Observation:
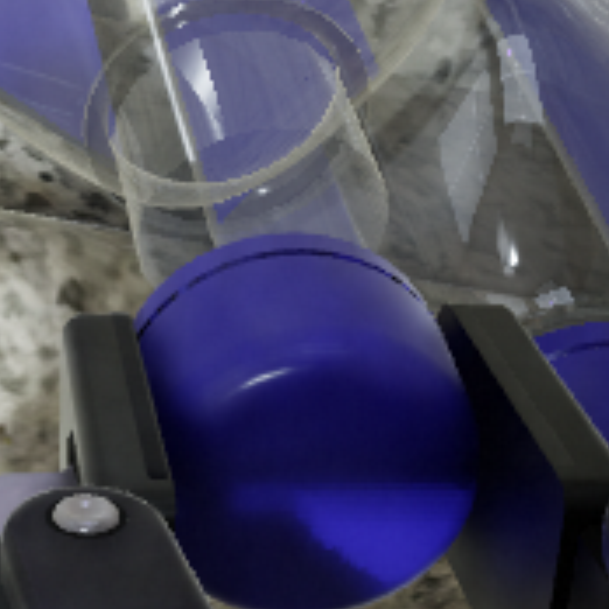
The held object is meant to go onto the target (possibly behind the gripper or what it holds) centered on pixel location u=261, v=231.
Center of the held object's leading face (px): (276, 373)
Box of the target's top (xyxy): [136, 128, 389, 324]
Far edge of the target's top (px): (288, 319)
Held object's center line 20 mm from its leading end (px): (315, 499)
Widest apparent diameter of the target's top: 257 px
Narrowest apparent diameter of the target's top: 190 px
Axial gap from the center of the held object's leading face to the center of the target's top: 17 mm
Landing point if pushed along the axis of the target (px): (242, 260)
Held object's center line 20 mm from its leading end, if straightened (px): (323, 532)
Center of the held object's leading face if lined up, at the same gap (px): (297, 344)
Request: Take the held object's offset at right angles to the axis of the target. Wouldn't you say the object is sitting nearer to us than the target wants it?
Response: No
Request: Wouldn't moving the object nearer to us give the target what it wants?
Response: Yes
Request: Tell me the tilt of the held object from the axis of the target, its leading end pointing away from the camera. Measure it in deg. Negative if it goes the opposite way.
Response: 12
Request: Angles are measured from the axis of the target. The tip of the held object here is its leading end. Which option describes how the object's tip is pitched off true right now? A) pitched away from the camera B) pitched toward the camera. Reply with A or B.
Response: A
